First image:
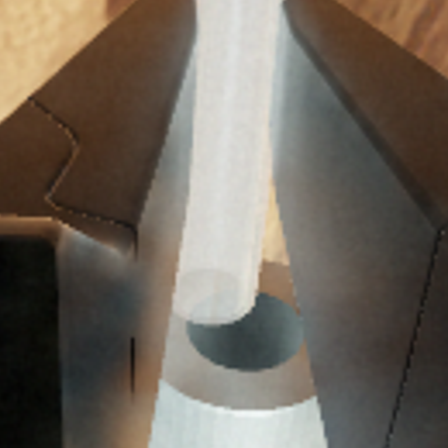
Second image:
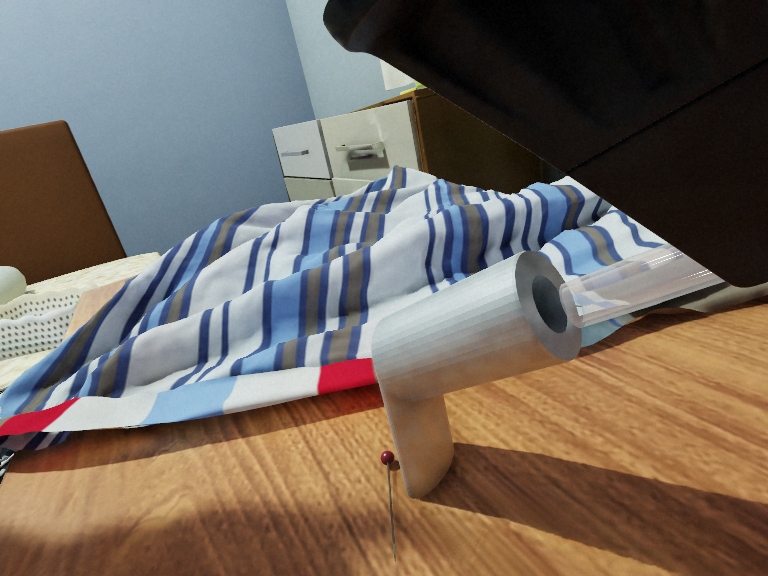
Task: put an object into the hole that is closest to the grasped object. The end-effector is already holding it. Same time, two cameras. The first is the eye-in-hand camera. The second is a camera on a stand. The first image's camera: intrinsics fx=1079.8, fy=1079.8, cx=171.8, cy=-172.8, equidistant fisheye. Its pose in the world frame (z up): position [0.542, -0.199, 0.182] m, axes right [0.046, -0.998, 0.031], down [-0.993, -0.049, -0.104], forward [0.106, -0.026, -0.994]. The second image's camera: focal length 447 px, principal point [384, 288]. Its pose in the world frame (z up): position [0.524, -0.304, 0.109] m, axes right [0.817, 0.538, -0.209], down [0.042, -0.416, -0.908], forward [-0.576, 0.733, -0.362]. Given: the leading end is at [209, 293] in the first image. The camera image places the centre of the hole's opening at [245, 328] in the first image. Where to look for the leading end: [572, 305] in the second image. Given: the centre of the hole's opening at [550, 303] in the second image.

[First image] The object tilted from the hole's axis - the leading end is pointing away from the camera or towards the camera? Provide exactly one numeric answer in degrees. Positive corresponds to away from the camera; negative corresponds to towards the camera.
0
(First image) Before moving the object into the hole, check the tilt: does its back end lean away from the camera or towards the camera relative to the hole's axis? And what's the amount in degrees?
0°
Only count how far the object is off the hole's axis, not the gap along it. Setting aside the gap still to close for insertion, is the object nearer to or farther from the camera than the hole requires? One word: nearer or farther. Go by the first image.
farther
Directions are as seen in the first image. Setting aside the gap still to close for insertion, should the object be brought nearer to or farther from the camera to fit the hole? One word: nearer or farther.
nearer
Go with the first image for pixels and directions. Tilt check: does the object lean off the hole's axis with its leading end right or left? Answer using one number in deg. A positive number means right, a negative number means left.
0
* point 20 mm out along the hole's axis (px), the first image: [263, 197]
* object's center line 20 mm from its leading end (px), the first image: [223, 159]
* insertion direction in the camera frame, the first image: [-0.06, 0.94, 0.33]
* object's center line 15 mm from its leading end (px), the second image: [641, 280]
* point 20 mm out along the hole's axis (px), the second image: [644, 269]
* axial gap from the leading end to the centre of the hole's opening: 2.3 mm
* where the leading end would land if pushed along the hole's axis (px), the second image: [563, 308]
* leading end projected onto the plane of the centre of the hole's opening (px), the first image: [208, 306]
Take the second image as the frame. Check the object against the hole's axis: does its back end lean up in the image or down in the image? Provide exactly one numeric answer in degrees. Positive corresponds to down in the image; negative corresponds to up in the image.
0
